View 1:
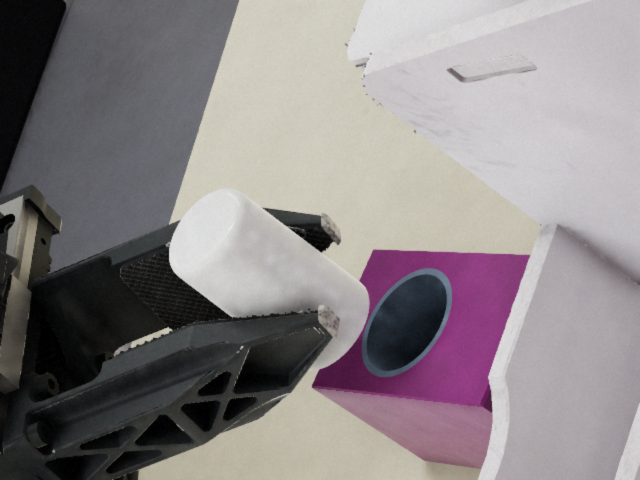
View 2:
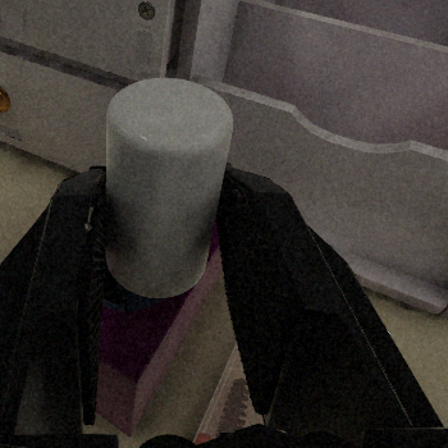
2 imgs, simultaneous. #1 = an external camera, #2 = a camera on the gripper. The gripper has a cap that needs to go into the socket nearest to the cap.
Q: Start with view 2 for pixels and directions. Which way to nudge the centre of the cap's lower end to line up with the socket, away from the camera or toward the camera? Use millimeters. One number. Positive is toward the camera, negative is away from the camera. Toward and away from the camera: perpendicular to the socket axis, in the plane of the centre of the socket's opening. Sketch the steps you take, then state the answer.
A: View 2: leading end at [156, 254], socket at [128, 262]
View 1: leading end at [330, 325], socket at [406, 322]
Let g be the gap along the axis, d the offset away from view 2's camera, and s the offset to the right in view 2
s ≈ 6.9 mm
In view 2 it looks 2.1 mm out along the axis: 0.55 g + 0.84 d - 0.04 s = 2.1
In view 1 it looks 13.8 mm out along the axis: 0.83 g - 0.39 d - 0.41 s = 13.8
Solving: g = 16.3 mm, d = -7.9 mm
So: -7.9

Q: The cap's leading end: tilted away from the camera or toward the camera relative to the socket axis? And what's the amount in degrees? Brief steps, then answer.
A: Leading end at [156, 254]
30 mm back along its center line: [165, 158]
If it were straight, that would be at [167, 164]
The difference has a component of 5.5 px away from the camera
At about 3.55 px/mm, that's 5.5 / 3.55 = 1.5 mm
Its rear end leans asin(1.5 / 30) = 3° that way, so its leading end points toward the camera
So: toward, 3°

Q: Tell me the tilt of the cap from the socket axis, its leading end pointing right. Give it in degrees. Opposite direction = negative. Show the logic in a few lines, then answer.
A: Leading end at [156, 254]
30 mm back along its center line: [165, 158]
If it were straight, that would be at [167, 164]
The difference has a component of 2.1 px left
At about 5.12 px/mm, that's 2.1 / 5.12 = 0.4 mm
Its rear end leans asin(0.4 / 30) = 1° that way, so its leading end points right
So: 1

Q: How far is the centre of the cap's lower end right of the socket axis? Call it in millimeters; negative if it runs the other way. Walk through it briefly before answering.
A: Leading end at [156, 254], socket at [128, 262]
Gap along the axis ≈ 16.4 mm
Pushed straight in, it lands at [151, 290]
Its miss has a component of 25.5 px right
Scale that way ≈ 3.71 px/mm
Offset = 25.5 / 3.71 = 6.9 mm
So: 6.9
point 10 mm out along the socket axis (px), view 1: [376, 301]
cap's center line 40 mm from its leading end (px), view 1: [210, 235]
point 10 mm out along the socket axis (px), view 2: [129, 240]
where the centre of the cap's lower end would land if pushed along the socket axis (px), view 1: [379, 358]
